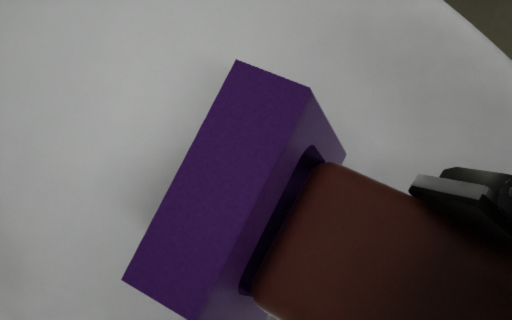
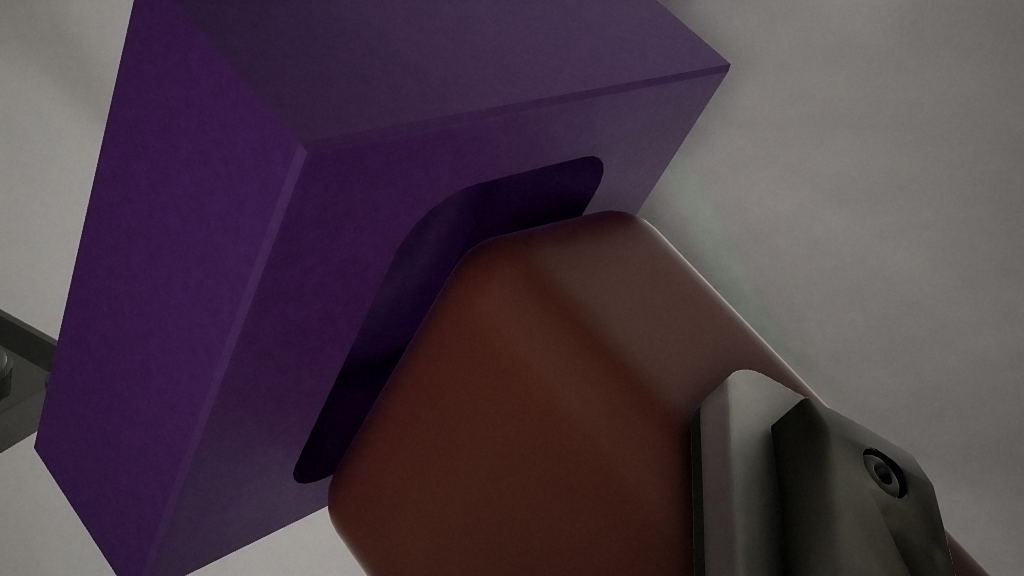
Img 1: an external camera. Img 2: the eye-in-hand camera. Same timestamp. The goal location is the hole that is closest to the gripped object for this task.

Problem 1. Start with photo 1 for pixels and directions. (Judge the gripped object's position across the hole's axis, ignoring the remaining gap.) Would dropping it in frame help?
No
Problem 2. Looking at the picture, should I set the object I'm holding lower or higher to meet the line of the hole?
higher
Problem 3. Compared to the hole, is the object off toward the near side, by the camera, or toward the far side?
Toward the far side, 1.5 mm.
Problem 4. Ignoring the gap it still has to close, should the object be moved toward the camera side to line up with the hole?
Yes
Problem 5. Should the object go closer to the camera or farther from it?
Closer
